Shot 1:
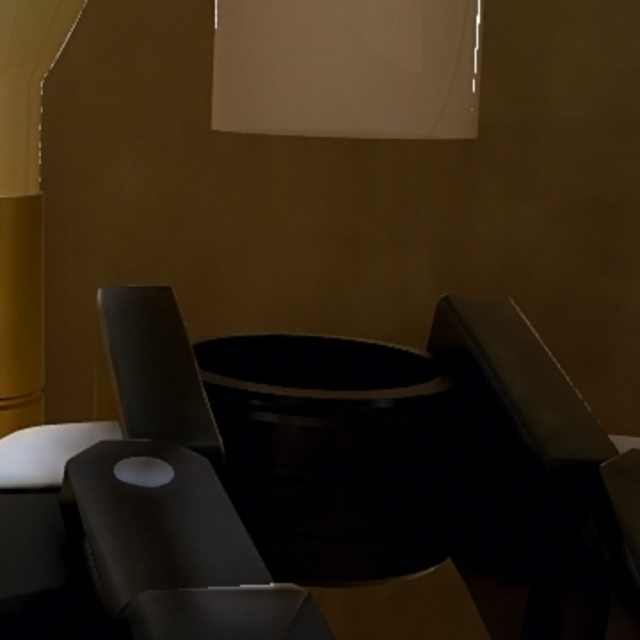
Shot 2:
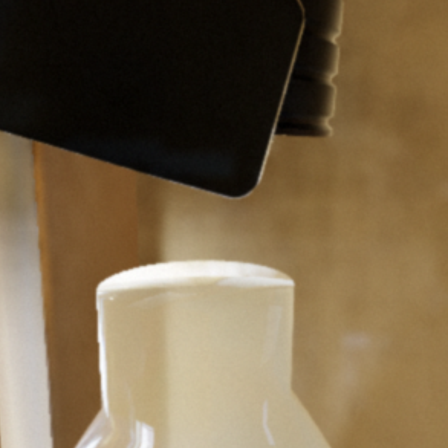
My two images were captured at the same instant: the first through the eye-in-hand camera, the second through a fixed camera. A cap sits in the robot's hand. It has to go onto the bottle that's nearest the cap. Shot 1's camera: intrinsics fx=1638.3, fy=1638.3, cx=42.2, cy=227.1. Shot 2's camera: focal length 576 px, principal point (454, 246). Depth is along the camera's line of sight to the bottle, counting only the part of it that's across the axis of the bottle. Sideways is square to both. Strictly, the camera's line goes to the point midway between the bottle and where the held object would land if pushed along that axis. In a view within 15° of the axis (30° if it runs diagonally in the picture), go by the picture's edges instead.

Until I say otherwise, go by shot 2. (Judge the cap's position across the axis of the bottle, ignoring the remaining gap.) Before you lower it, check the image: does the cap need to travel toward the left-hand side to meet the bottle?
Yes
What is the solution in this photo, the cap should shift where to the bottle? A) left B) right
A
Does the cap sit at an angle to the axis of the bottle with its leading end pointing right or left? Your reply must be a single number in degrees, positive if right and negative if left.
-2
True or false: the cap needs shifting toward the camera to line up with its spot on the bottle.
False
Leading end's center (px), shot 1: (310, 360)
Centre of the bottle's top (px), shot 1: (342, 132)
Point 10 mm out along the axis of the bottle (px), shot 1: (337, 236)
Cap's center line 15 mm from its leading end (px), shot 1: (302, 508)
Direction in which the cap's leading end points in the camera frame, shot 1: [0.03, -0.99, -0.14]
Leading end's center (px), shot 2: (215, 122)
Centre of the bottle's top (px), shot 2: (201, 284)
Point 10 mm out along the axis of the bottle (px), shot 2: (201, 214)
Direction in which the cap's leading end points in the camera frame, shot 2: [-0.13, 0.97, 0.21]
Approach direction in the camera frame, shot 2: [-0.09, 0.97, 0.22]
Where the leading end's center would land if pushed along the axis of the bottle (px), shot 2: (215, 288)
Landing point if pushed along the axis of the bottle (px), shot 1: (320, 131)
